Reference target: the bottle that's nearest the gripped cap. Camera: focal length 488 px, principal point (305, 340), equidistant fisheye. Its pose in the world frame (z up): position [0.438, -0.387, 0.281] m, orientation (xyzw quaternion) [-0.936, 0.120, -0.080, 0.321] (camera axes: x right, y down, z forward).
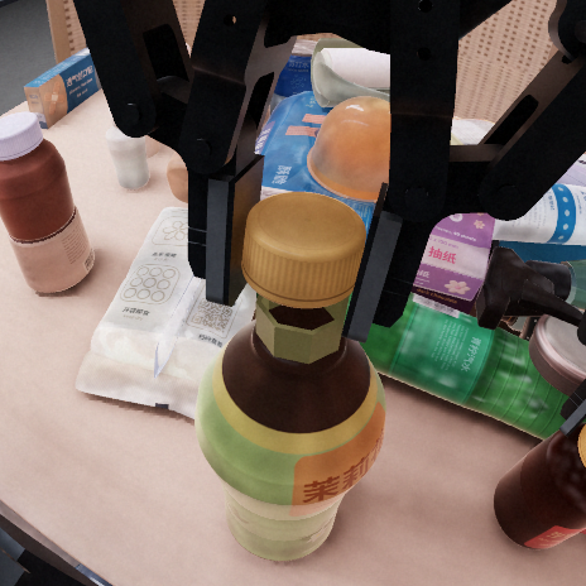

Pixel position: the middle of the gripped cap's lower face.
(300, 270)
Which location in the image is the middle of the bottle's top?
(303, 297)
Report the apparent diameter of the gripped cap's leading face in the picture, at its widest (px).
117 px
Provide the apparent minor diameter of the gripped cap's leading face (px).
74 px
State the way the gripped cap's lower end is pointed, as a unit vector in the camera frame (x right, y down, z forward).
[-0.11, 0.67, 0.74]
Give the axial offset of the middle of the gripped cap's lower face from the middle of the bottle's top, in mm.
7.0 mm
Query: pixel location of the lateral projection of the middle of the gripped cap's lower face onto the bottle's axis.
(305, 279)
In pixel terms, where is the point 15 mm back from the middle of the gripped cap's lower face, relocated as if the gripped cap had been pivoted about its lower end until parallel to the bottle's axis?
(304, 226)
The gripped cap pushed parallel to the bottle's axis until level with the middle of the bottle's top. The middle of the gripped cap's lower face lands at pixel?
(298, 288)
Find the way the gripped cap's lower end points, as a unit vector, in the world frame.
[-0.06, -0.05, -1.00]
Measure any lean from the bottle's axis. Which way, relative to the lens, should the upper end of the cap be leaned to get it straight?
Toward the lens
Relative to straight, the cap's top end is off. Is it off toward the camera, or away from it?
away
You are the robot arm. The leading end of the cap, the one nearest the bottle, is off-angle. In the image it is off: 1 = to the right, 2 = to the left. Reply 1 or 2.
2
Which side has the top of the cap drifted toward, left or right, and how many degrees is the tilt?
Right, 2.0°
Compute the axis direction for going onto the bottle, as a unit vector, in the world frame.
[0.00, 0.00, -1.00]
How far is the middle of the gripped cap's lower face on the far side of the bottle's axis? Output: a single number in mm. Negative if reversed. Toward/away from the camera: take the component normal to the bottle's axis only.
3.5
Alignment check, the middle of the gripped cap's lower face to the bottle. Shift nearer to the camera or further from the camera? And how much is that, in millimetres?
Nearer, 3.5 mm
